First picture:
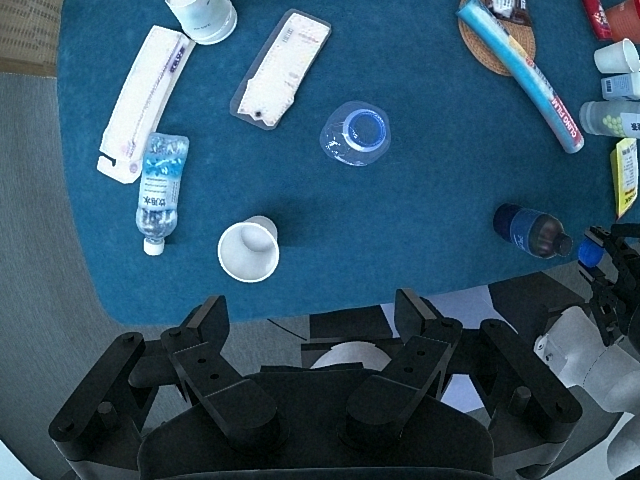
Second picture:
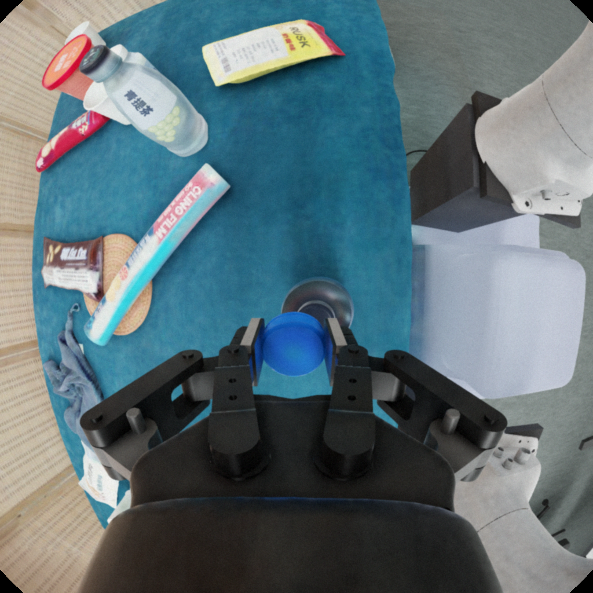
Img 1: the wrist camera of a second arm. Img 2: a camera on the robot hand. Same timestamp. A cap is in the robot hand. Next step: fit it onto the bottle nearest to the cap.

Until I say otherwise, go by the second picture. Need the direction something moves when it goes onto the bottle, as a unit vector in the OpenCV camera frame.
[0.11, -0.09, 0.99]
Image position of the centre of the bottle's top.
(314,323)
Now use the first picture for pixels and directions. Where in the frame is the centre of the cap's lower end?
(588,249)
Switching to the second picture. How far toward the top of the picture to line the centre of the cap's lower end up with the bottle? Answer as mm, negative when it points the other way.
1.5
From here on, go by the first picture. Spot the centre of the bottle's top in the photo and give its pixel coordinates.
(566,246)
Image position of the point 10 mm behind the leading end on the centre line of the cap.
(593,253)
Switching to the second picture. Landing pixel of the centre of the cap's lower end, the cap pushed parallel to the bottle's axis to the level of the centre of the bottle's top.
(300,325)
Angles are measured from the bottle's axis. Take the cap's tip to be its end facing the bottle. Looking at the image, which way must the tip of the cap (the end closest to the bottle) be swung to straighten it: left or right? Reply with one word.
right
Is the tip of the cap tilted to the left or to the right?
The tip is tilted to the left.
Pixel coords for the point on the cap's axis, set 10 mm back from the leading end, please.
(293,347)
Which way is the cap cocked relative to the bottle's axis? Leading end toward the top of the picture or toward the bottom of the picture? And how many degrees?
up, 12.8°
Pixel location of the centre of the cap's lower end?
(293,338)
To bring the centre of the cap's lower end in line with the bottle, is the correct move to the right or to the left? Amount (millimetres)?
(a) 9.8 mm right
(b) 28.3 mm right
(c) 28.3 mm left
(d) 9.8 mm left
a
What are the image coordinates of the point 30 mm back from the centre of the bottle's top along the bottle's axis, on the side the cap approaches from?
(312,332)
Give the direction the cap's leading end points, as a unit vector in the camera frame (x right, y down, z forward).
[-0.01, -0.31, 0.95]
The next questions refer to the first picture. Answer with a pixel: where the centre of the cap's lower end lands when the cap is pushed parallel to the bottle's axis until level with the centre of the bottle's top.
(567,239)
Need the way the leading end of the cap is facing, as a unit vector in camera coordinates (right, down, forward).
[0.17, -0.42, 0.89]
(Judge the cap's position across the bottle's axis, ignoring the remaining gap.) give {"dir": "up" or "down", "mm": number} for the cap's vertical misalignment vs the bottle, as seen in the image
{"dir": "up", "mm": 8.5}
